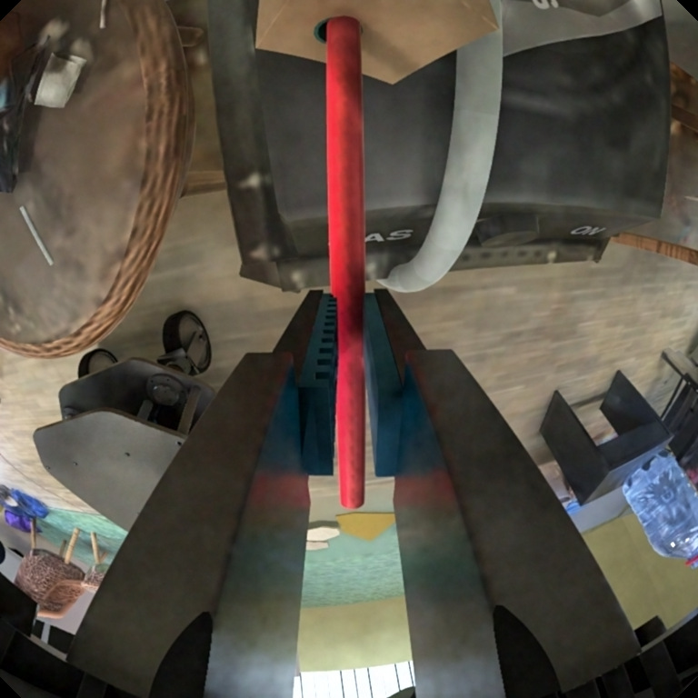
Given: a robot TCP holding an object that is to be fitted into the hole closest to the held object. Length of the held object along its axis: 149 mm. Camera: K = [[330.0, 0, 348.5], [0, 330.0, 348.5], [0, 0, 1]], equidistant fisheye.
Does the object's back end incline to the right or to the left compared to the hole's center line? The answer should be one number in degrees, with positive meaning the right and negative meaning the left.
-2
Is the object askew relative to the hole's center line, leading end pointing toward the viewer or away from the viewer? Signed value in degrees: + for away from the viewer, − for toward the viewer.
-1
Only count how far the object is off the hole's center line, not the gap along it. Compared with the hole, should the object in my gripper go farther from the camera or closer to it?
It should go farther from the camera.
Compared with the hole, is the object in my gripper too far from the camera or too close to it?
It's too close to the camera.
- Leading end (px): (343, 25)
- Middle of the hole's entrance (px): (338, 31)
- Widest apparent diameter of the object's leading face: 34 px
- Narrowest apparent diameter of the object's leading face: 19 px
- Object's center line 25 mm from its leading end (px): (345, 87)
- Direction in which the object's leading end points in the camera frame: [-0.02, -0.97, -0.24]
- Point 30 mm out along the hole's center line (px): (342, 105)
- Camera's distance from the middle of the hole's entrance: 11.8 cm
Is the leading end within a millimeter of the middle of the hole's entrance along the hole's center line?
Yes
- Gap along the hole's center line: 0.5 mm
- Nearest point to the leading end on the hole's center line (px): (338, 32)
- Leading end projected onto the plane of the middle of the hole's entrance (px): (343, 24)
